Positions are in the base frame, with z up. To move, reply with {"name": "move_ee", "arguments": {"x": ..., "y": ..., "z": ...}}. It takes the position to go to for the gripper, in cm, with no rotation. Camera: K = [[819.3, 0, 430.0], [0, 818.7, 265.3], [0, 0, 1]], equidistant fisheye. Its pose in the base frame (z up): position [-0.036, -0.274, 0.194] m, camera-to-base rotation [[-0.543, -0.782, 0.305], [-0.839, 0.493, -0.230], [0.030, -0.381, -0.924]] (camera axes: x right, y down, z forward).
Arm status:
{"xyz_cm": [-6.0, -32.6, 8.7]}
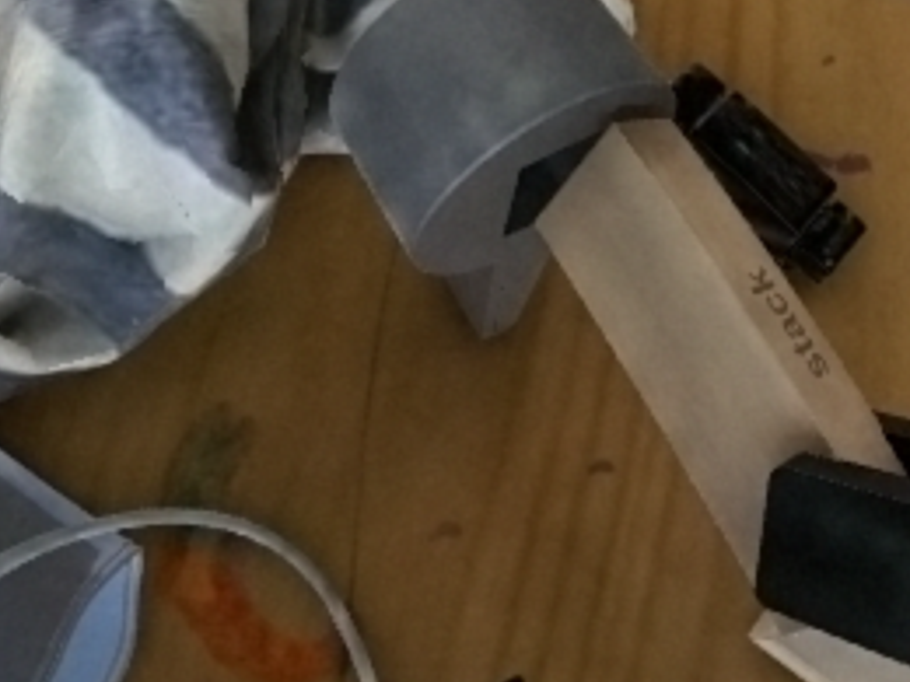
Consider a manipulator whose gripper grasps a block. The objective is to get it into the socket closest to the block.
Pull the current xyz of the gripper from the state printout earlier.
[-6.0, -32.6, 8.7]
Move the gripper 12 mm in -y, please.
{"name": "move_ee", "arguments": {"x": -6.0, "y": -33.8, "z": 8.7}}
